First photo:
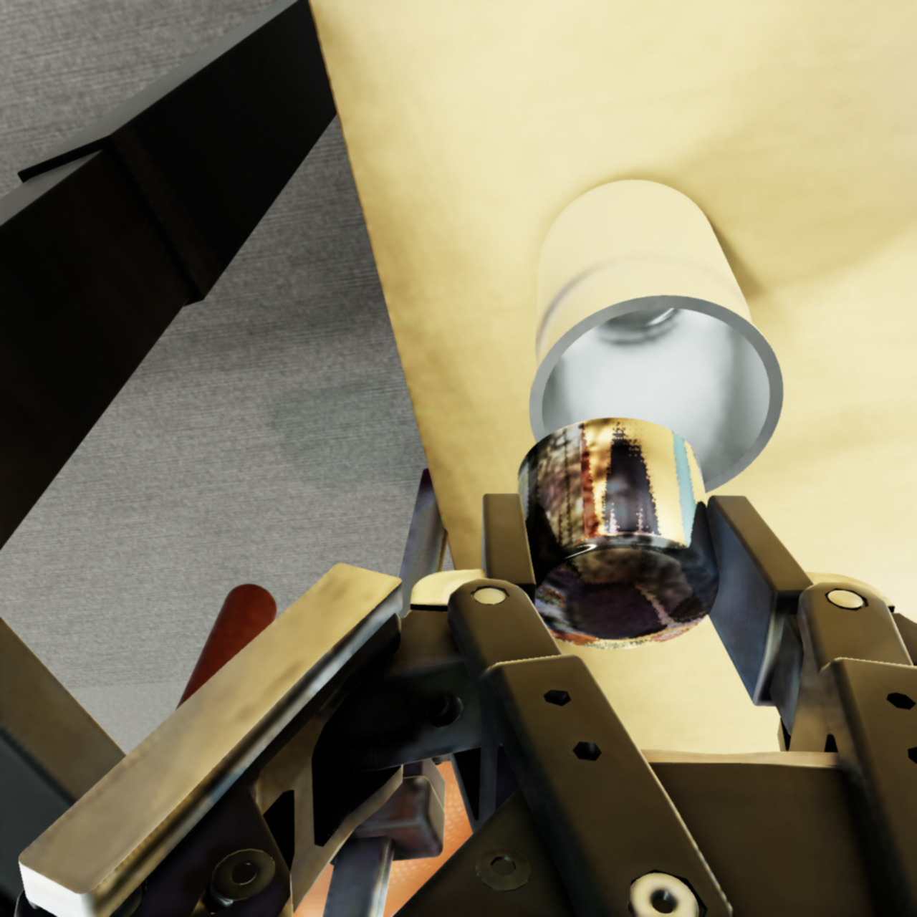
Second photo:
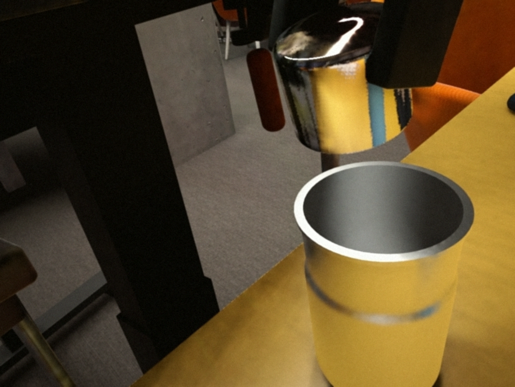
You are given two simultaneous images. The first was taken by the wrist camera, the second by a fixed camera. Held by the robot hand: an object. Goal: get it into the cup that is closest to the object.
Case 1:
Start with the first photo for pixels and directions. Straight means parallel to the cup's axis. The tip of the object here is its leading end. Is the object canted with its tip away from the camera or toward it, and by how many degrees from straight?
Tip toward the camera, 12°
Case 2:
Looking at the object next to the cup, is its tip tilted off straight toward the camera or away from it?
Its tip is tilted off toward the camera.
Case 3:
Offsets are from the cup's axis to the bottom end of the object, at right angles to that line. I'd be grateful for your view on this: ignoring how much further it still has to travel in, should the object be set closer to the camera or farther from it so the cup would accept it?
farther
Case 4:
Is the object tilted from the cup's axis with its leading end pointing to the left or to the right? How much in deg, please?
1° right
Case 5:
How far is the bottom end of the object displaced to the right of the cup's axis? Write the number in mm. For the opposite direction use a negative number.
-12
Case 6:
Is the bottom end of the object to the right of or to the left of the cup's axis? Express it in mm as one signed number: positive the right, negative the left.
-12
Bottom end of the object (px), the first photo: (607, 477)
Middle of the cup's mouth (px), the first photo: (653, 406)
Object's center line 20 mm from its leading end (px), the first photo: (614, 556)
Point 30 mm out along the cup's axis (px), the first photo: (668, 486)
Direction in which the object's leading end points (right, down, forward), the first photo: [0.05, -0.74, 0.67]
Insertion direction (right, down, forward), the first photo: [0.07, -0.59, 0.80]
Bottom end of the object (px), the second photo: (351, 119)
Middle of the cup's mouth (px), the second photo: (378, 205)
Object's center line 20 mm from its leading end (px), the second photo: (341, 62)
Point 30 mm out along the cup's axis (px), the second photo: (380, 123)
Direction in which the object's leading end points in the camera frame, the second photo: [0.29, 0.73, 0.62]
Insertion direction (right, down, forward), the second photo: [0.14, 0.83, 0.54]
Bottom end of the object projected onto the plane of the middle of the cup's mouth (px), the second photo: (352, 191)
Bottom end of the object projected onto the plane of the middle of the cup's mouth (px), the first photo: (600, 404)
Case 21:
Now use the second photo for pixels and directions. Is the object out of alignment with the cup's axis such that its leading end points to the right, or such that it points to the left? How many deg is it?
7° right
